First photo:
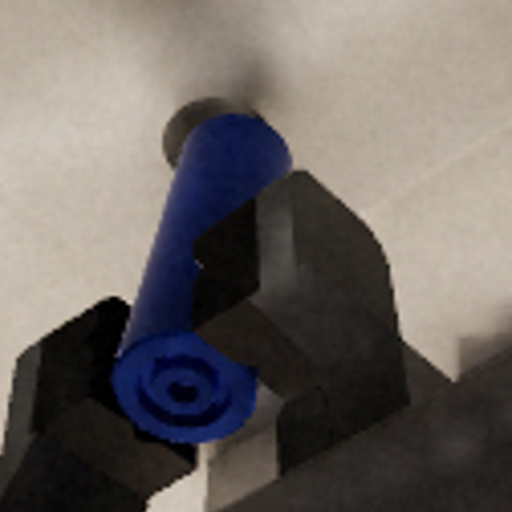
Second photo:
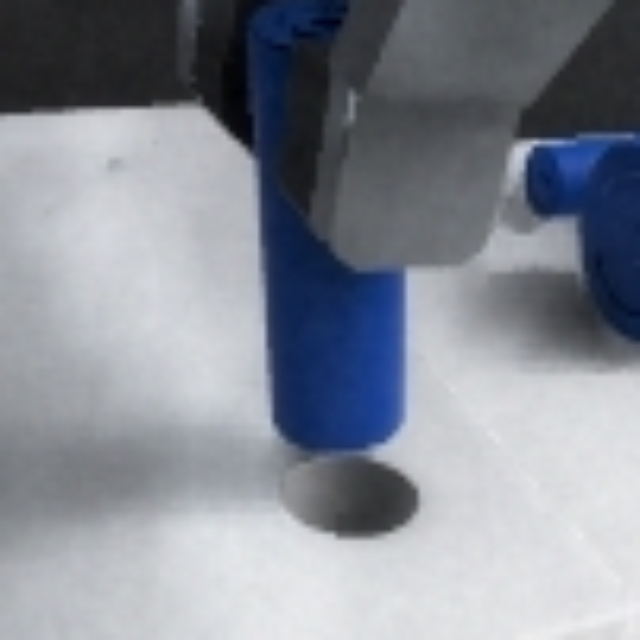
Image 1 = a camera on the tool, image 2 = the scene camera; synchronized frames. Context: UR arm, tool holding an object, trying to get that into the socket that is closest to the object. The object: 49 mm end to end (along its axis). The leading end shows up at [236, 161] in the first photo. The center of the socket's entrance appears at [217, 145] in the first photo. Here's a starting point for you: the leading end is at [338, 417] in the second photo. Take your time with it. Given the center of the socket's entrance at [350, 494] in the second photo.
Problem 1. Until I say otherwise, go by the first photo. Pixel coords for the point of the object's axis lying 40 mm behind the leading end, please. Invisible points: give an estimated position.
[195, 338]
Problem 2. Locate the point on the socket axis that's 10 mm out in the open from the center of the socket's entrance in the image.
[213, 185]
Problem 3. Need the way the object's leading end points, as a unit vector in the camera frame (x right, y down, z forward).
[0.14, -0.51, 0.85]
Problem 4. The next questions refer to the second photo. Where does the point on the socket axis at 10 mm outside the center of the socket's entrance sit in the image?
[356, 426]
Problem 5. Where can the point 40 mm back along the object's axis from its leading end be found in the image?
[329, 107]
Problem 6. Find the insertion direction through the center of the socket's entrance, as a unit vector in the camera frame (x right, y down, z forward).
[-0.17, 0.80, 0.58]
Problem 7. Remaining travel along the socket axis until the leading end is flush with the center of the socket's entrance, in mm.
8.5 mm
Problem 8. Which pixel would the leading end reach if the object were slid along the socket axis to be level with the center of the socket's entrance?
[333, 474]
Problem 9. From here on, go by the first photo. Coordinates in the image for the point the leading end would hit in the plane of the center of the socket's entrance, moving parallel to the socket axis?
[240, 128]
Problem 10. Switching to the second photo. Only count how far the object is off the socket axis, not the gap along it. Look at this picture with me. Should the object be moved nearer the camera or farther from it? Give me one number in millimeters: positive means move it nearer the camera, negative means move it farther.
+4.0 mm
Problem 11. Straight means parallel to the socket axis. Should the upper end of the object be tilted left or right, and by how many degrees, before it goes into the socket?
Right, 5.2 degrees
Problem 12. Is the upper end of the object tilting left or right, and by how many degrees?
Left, 5.2 degrees
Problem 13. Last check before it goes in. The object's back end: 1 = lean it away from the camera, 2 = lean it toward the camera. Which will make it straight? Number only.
1
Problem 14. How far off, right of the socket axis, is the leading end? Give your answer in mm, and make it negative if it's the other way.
-2.3
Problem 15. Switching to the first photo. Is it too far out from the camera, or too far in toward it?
Too far in toward the camera, 3.5 mm.
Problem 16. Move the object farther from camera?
Yes
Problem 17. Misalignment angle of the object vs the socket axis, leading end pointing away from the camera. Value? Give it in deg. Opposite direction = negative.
4.0
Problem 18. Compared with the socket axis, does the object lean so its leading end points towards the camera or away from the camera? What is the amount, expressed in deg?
away, 4.0°
